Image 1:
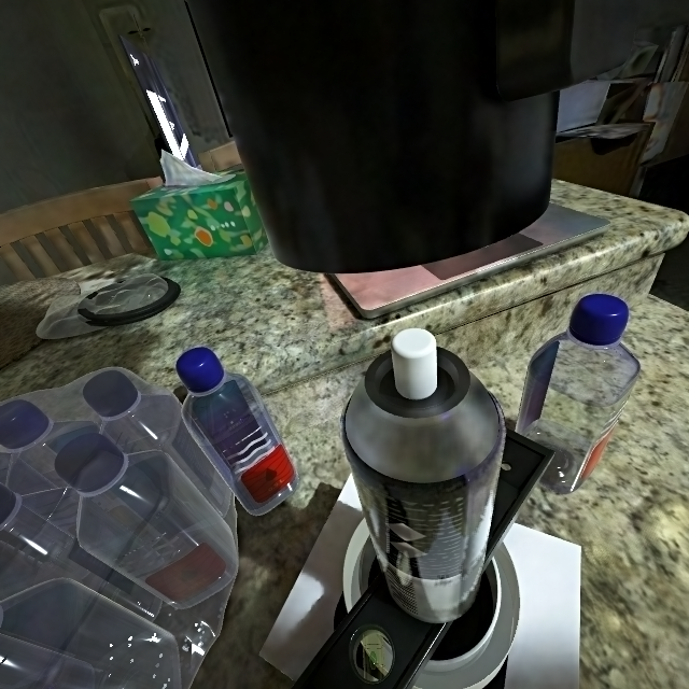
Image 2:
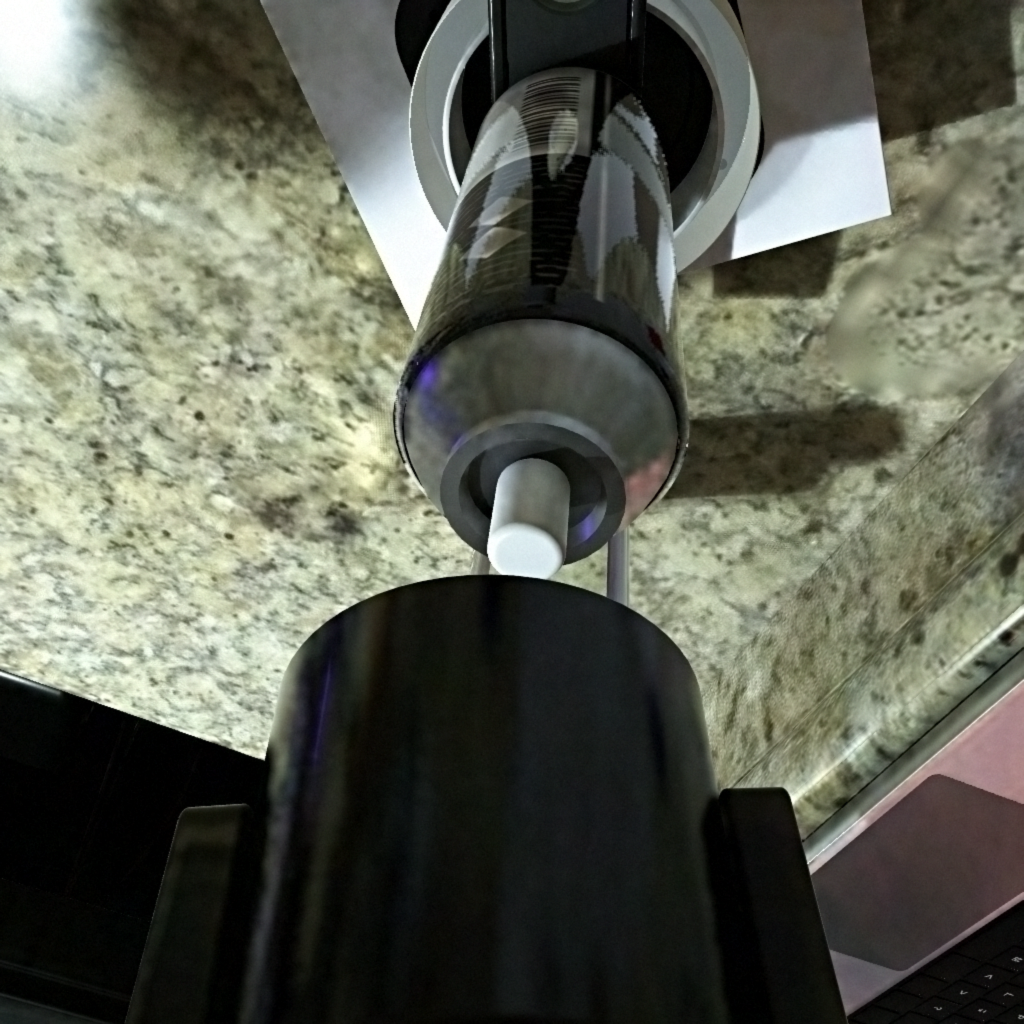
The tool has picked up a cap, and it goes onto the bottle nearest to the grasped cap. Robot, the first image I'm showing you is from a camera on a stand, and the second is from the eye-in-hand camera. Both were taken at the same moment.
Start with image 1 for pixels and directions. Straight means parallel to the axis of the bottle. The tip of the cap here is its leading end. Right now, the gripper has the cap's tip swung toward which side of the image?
Right

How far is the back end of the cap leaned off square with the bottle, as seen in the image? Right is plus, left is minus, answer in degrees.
-3°

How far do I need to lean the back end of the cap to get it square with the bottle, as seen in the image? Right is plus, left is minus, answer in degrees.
3°

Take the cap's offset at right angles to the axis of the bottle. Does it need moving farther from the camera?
Yes.

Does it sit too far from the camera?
No.

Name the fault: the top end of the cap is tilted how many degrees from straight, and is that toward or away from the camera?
5 degrees away from the camera

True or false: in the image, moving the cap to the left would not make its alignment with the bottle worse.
False
